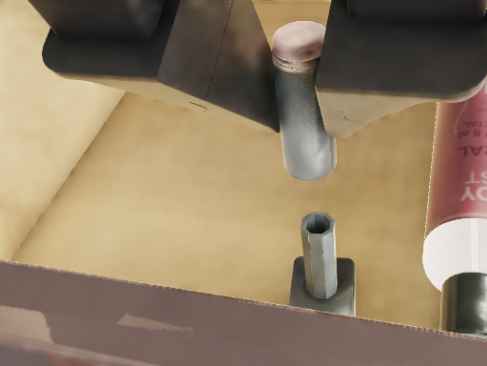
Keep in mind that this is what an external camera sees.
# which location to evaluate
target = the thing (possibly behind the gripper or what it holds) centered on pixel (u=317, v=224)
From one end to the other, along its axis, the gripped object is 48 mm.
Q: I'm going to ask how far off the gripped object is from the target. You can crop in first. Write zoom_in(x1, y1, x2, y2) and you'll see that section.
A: zoom_in(160, 0, 460, 300)
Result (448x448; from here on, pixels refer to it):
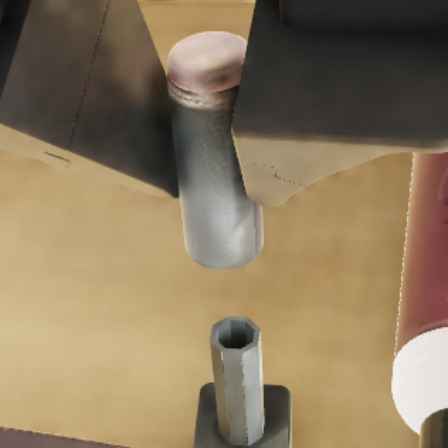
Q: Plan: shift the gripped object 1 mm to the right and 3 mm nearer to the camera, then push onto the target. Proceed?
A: No. That move goes the wrong way. Shift the gripped object 1 mm to the right and 3 mm further from the camera. Then slide it straight on.
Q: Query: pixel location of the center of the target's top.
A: [235, 334]
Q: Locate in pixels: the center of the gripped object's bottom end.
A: [224, 242]
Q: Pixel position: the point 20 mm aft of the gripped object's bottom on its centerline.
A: [218, 169]
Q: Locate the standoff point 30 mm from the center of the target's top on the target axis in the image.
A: [228, 246]
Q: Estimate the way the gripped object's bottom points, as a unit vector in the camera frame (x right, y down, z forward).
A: [0.14, 0.71, 0.69]
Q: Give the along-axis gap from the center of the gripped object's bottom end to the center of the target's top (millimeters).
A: 34
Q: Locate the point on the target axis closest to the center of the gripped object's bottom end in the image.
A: [227, 232]
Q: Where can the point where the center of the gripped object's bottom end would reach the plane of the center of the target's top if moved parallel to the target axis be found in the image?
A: [232, 344]
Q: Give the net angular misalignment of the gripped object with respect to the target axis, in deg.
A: 0
